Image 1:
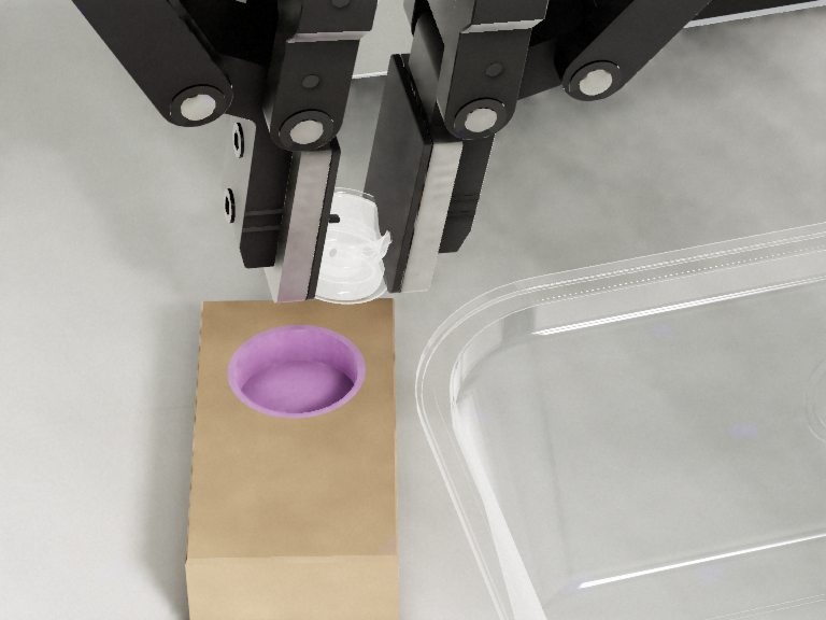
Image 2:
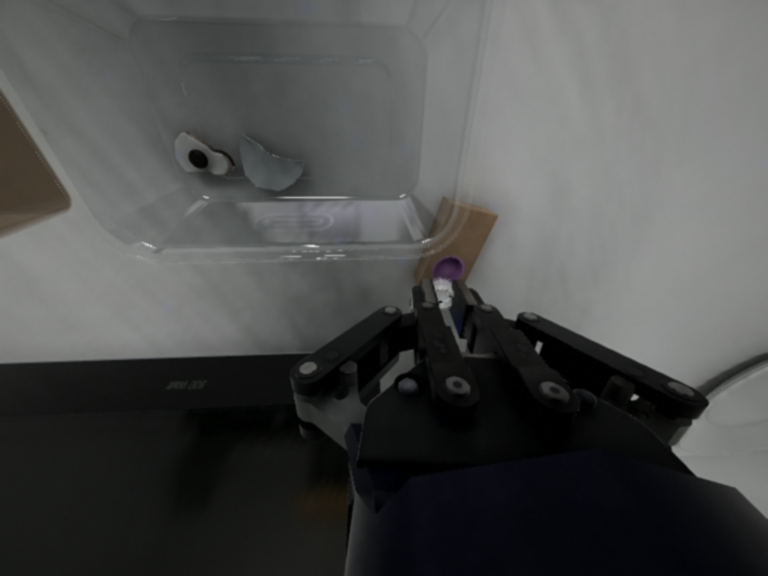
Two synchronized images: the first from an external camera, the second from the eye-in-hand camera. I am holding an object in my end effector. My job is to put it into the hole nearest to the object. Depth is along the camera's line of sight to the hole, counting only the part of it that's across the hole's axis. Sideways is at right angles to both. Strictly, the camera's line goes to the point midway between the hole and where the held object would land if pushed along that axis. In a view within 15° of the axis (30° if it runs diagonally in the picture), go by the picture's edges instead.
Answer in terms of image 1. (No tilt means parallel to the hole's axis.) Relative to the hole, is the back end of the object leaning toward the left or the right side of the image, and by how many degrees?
Toward the right side, 11 degrees

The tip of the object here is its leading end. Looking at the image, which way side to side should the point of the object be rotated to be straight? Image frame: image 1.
Right

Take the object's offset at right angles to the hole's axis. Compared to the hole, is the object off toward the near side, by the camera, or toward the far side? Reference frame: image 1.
Toward the far side, 6.7 mm.

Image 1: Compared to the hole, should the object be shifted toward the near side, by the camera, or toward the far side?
Toward the near side, 6.7 mm.

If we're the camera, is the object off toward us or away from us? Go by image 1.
away from us

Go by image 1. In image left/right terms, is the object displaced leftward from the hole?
No

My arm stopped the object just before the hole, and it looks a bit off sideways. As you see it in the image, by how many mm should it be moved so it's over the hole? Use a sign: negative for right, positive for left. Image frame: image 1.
+7.3 mm

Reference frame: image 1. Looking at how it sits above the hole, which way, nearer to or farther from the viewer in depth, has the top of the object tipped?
Away from the viewer

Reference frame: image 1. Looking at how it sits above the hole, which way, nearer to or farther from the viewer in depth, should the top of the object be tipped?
Toward the viewer
